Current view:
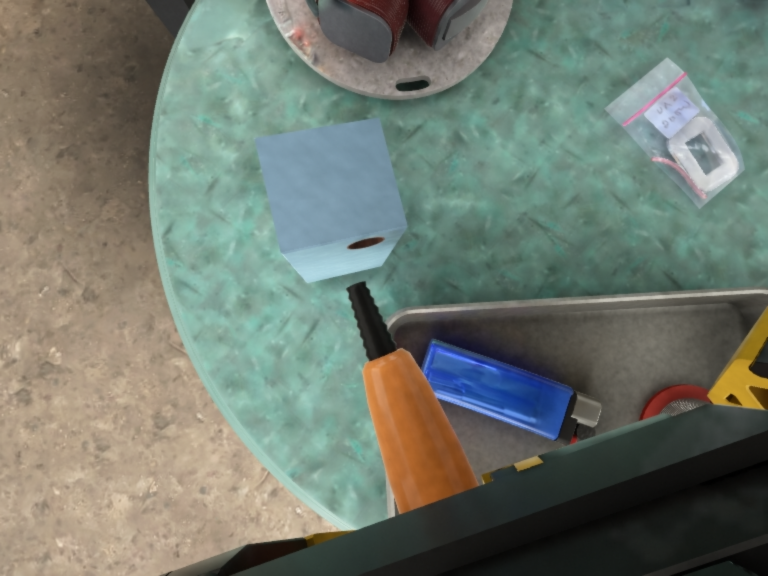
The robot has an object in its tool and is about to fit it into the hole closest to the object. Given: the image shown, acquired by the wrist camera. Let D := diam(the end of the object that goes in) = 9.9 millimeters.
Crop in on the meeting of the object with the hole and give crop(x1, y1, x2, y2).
crop(240, 220, 450, 430)
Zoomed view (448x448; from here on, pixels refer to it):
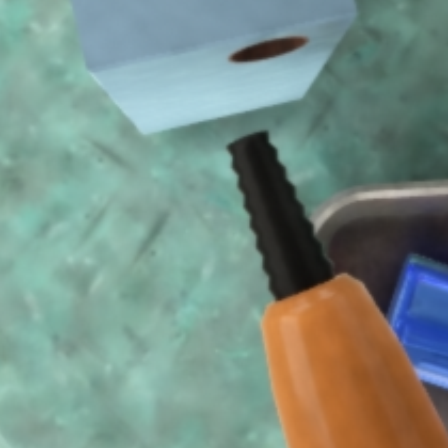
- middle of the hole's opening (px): [268, 50]
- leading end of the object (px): [246, 136]
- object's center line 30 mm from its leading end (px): [322, 333]
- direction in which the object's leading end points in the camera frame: [-0.37, -0.92, 0.15]
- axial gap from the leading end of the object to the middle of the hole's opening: 12.2 mm
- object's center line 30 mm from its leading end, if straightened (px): [295, 340]
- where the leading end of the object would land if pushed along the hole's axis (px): [226, 57]
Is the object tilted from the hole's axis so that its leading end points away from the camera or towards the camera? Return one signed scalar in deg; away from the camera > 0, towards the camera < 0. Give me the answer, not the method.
5
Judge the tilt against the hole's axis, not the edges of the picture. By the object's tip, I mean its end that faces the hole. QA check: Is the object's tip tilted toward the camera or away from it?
The tip is tilted 5° away from the camera.
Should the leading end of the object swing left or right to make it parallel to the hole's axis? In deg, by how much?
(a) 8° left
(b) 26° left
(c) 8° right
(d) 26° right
c
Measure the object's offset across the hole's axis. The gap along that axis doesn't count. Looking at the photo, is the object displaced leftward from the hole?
Yes
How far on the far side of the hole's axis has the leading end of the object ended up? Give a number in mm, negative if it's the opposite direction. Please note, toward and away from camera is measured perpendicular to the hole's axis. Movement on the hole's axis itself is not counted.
-2.1
